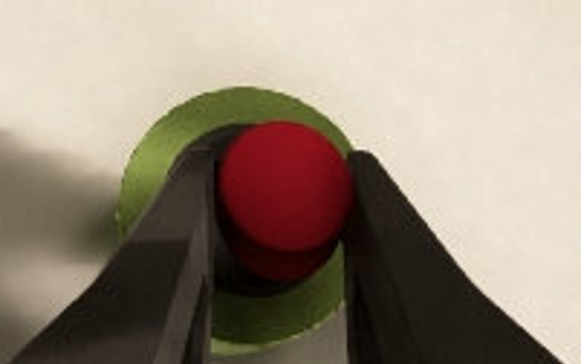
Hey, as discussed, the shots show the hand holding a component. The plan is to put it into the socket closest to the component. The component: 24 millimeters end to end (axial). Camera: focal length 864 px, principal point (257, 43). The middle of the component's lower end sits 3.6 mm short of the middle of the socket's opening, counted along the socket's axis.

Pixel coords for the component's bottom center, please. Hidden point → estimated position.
(279, 212)
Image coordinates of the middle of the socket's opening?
(248, 208)
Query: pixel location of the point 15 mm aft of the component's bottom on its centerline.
(292, 198)
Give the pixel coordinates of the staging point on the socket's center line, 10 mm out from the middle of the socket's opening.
(257, 193)
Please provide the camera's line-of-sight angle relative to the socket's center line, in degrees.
13
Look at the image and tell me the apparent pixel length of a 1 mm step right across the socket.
7.1
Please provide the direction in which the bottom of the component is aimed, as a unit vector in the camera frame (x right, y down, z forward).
[-0.08, 0.30, 0.95]
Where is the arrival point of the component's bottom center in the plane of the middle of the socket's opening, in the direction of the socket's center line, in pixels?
(275, 217)
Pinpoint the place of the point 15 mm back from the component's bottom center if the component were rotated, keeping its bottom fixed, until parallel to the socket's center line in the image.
(297, 188)
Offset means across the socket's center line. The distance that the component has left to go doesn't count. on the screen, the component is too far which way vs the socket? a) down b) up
a
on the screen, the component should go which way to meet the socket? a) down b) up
b
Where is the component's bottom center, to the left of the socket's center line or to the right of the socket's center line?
Right
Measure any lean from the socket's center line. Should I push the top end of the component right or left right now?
Right
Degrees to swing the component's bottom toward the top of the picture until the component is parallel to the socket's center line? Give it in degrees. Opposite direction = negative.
-4
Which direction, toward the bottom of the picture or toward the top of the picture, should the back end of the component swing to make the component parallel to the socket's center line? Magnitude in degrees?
4 deg up
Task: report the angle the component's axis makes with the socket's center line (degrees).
5
